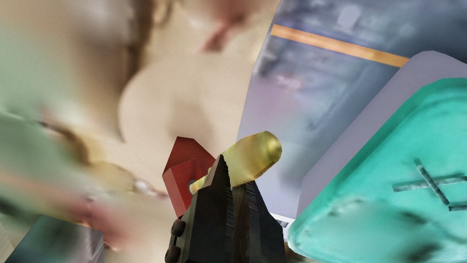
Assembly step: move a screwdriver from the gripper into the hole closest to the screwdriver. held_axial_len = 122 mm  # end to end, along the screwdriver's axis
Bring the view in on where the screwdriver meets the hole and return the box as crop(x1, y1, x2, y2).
crop(140, 140, 240, 240)
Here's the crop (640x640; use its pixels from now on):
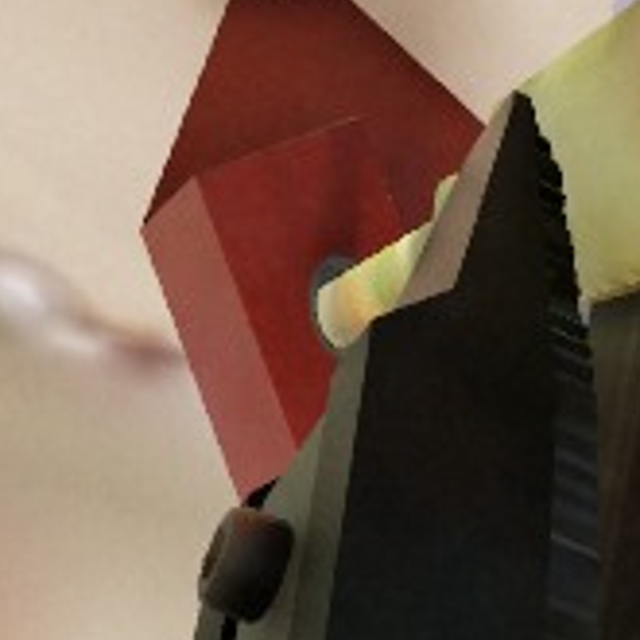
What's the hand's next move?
Shift the screwdriver 2.0 mm to the right. Then push it straight in.
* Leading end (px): (333,316)
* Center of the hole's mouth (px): (349,310)
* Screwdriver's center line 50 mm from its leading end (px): (469,248)
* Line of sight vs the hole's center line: 13.5°
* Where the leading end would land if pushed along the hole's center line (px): (330,317)
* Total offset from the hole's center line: 2.2 mm
